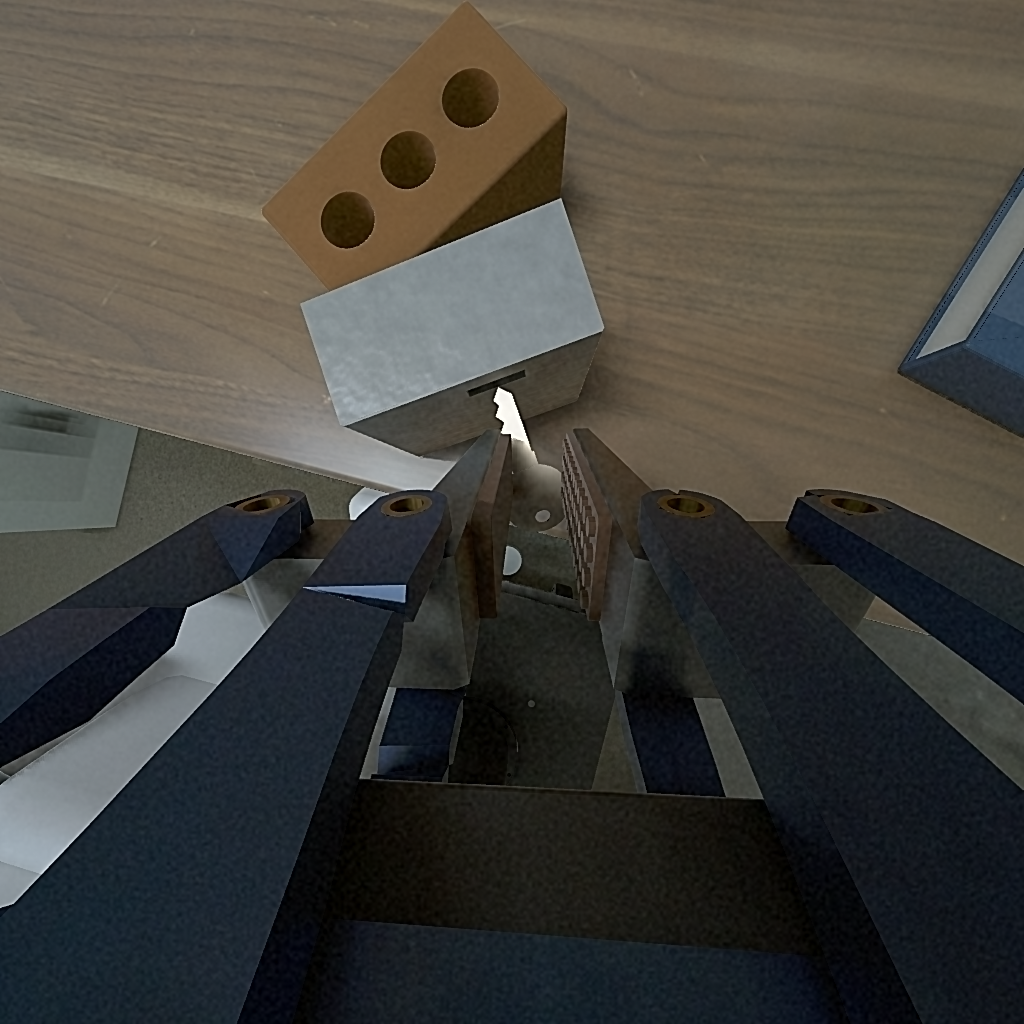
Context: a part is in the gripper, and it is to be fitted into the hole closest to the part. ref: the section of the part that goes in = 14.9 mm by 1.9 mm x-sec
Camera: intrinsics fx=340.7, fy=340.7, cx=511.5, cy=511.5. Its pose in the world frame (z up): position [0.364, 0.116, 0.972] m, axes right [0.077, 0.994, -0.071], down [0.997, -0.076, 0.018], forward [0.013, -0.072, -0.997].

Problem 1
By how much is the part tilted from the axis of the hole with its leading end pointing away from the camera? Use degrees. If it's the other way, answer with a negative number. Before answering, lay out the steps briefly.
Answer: If it were straight, the part would be seen about 70° from end-on
It's seen about 78° from end-on
Its rear end leans 78 - 70 = 8° away from the camera, so its leading end points toward the camera
So: -8
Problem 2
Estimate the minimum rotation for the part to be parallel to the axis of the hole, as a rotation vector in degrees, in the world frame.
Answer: [2, -7, 0]
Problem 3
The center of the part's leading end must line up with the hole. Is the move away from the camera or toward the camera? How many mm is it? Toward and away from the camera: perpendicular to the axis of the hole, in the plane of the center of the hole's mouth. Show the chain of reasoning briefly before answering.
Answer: Leading end at (499, 388), hole at (496, 383)
Gap along the axis ≈ 1.6 mm
Pushed straight in, it lands at (497, 383)
Its miss has a component of 0.0 px away from the camera
Scale that way ≈ 1.25 px/mm
Offset = 0.0 / 1.25 = 0.0 mm
So: 0.0 mm
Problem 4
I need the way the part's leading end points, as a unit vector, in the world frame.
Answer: [-0.96, -0.24, 0.13]
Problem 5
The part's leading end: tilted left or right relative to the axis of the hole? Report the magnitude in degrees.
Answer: 0 deg
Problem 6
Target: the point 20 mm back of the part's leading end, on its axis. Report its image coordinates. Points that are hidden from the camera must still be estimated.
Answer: (520, 452)
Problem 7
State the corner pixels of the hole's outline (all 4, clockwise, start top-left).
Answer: (466, 391), (525, 369), (525, 376), (469, 396)
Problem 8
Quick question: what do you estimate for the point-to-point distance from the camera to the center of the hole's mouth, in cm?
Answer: 10.9 cm
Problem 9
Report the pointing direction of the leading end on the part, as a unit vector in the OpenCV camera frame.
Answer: [-0.32, -0.94, -0.13]
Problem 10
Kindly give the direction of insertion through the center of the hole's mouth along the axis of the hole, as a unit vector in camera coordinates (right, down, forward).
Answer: [-0.32, -0.95, 0.01]
